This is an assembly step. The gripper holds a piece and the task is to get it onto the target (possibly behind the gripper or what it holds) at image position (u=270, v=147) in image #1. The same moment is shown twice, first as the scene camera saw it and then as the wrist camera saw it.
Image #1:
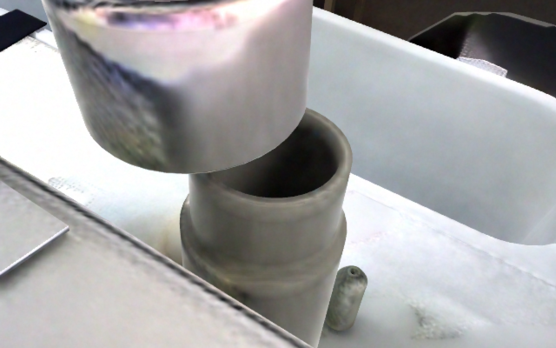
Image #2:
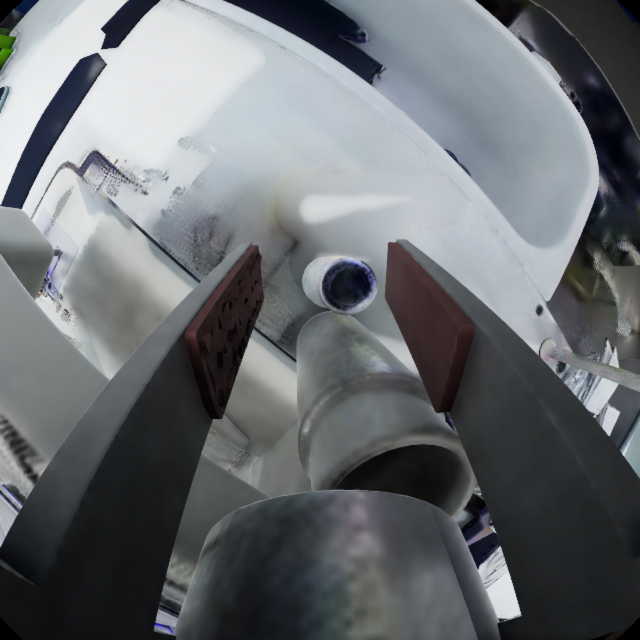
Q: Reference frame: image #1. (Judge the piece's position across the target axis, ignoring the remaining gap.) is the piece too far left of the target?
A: yes
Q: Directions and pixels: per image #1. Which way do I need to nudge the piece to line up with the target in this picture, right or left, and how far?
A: Right, 23 mm
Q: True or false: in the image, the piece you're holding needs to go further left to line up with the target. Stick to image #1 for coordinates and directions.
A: False
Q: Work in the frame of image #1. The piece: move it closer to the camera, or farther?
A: Farther
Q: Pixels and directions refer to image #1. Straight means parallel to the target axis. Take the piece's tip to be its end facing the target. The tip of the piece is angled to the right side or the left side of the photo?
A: It is angled to the right side.
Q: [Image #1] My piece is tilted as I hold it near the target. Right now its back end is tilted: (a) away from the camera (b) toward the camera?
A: b
